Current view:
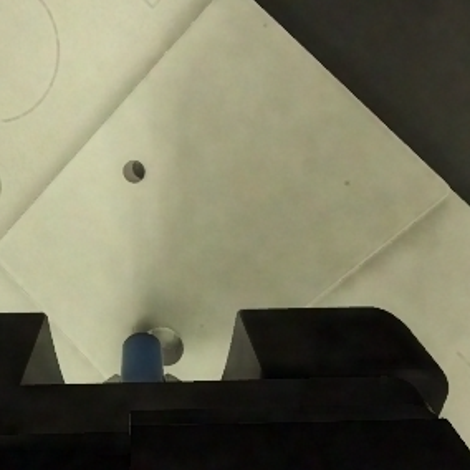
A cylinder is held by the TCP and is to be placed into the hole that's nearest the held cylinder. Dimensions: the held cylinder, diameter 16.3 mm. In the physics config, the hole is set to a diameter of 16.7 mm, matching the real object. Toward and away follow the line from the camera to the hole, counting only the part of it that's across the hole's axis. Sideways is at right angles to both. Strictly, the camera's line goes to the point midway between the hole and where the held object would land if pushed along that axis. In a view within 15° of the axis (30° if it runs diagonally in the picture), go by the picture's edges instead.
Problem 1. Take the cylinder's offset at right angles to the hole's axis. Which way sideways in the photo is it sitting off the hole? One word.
left
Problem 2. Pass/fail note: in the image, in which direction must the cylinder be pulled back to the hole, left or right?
Right
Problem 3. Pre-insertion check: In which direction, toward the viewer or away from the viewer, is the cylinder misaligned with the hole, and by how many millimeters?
Away from the viewer, 3.1 mm
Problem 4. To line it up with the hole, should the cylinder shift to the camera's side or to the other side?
the camera's side
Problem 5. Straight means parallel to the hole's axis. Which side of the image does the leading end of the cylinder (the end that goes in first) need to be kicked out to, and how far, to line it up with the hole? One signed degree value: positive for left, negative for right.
-17°
